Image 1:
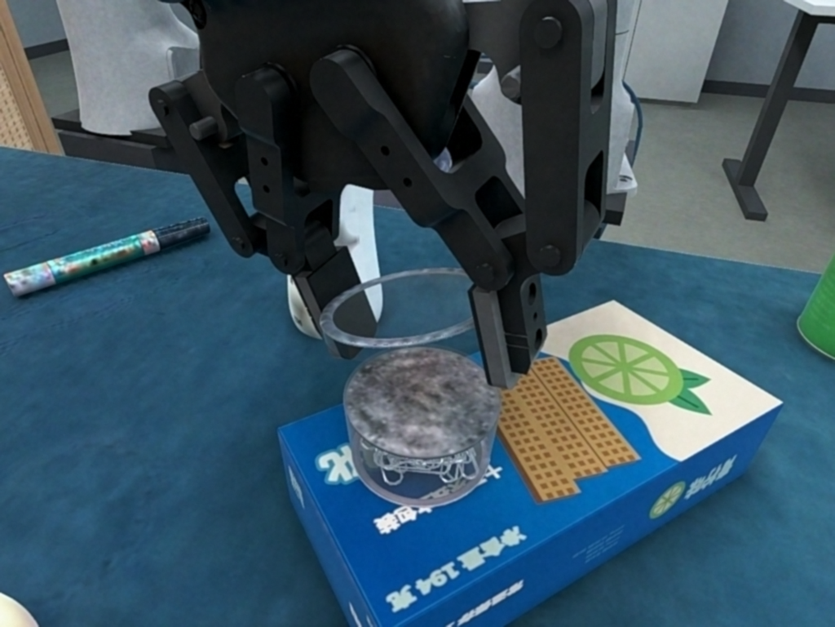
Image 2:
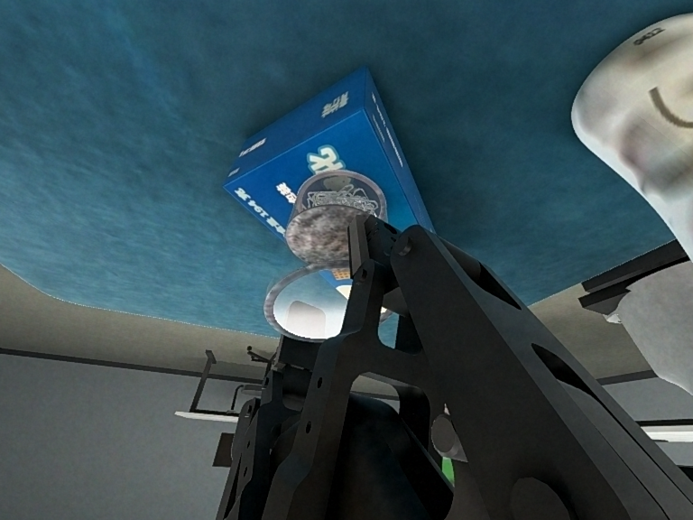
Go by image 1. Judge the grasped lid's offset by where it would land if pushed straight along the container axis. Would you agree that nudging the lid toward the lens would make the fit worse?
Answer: No

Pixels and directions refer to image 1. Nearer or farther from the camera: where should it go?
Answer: nearer

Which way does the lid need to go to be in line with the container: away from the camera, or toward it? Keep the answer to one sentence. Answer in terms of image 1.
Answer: It needs to go toward the camera.

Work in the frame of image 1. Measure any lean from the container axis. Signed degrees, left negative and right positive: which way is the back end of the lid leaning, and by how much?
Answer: -9.9°

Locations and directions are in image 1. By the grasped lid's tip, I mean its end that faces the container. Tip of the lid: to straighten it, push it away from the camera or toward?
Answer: Away

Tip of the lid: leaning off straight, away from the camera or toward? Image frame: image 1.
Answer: Toward

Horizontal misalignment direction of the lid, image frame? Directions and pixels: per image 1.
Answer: left
